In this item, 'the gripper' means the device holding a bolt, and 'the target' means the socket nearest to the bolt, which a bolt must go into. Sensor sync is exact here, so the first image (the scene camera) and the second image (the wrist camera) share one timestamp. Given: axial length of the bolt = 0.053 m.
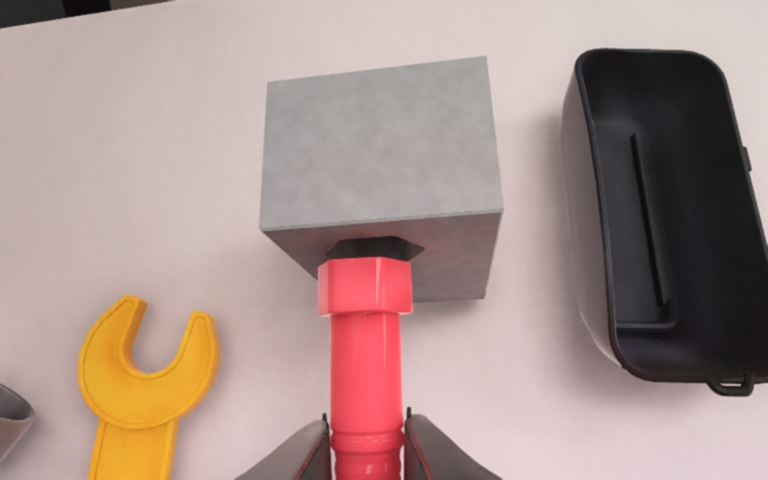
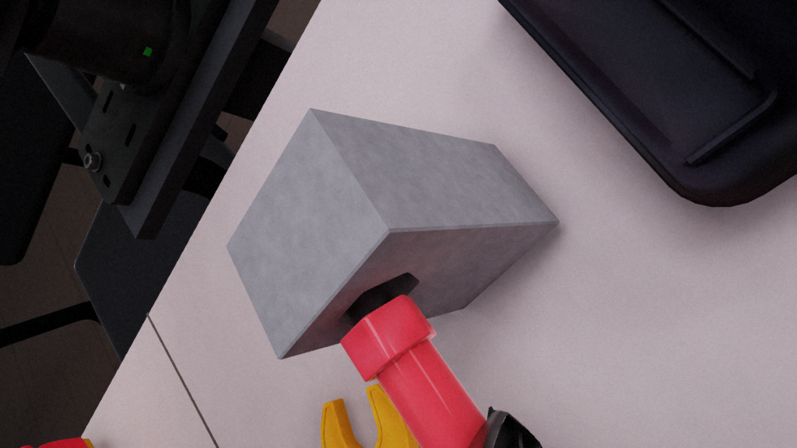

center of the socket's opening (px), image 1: [375, 252]
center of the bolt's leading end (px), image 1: [363, 264]
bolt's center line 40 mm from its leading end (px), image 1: [367, 458]
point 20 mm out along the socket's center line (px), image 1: [377, 341]
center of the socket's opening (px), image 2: [380, 300]
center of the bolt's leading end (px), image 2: [376, 318]
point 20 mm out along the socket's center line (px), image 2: [423, 373]
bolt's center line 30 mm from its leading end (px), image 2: [451, 430]
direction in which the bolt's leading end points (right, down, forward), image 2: [-0.57, -0.76, 0.32]
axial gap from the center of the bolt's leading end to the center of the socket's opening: 3.4 mm
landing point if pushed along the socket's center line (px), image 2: [369, 307]
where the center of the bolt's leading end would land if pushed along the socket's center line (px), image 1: [363, 250]

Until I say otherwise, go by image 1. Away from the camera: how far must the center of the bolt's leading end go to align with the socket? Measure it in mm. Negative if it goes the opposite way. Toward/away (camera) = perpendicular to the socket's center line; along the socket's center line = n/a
+1.6

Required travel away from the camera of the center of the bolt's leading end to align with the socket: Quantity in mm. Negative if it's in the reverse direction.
+1.6

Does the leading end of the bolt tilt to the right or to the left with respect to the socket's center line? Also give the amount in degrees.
0 deg

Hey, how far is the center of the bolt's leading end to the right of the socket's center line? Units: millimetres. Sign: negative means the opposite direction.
-2.6

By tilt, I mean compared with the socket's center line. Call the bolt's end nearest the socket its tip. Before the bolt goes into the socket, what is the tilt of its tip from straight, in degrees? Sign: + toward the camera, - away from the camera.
+7°

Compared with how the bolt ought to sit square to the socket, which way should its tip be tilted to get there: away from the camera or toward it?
Away from the camera
